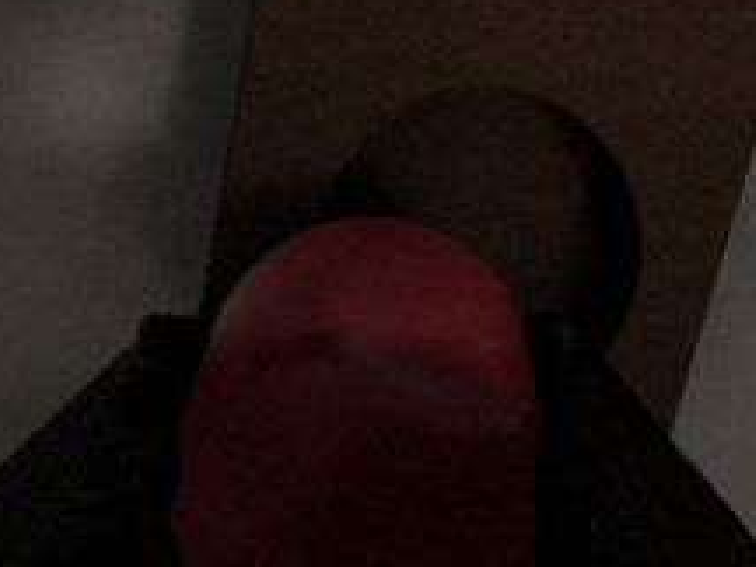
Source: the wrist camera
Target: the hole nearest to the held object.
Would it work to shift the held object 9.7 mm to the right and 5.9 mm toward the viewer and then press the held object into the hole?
Yes. It's already straight, so go ahead.
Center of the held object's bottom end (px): [364, 405]
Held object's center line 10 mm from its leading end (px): [358, 495]
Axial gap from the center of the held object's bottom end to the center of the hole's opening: 10.0 mm
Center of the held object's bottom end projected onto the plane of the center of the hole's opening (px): [369, 331]
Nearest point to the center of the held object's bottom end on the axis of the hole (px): [481, 340]
